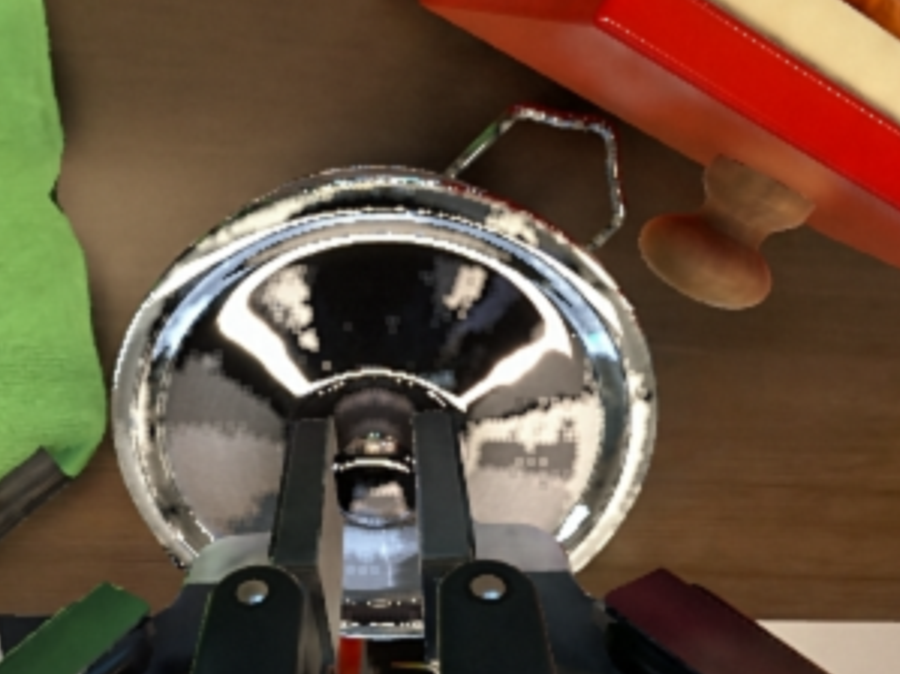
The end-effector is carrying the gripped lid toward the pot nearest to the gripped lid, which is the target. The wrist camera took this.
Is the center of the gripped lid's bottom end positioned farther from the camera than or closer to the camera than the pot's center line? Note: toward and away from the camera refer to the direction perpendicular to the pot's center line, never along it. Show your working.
Leading end at (374, 447), pot at (364, 392)
Gap along the axis ≈ 31.4 mm
Pushed straight on, it lands at (355, 370)
Its miss has a component of 23.6 px closer to the camera
Scale that way ≈ 3.87 px/mm
Offset = 23.6 / 3.87 = 6.1 mm
Answer: Closer

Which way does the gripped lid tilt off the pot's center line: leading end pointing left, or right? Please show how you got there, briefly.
Leading end at (374, 447)
10 mm back along its center line: (375, 479)
If it were straight, that would be at (382, 478)
The difference has a component of 7.4 px left
At about 5.75 px/mm, that's 7.4 / 5.75 = 1.3 mm
Its rear end leans asin(1.3 / 10) = 7° that way, so its leading end points right
Answer: Right

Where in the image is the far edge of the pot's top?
(405, 550)

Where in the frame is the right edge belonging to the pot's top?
(583, 335)

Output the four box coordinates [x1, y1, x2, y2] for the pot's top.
[144, 164, 581, 557]

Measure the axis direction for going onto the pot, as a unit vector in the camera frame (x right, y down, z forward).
[-0.05, -0.53, 0.85]

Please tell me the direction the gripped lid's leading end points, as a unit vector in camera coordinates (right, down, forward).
[0.08, -0.53, 0.84]

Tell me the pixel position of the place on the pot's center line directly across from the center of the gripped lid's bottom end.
(385, 471)

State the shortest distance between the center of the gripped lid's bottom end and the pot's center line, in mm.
6.2
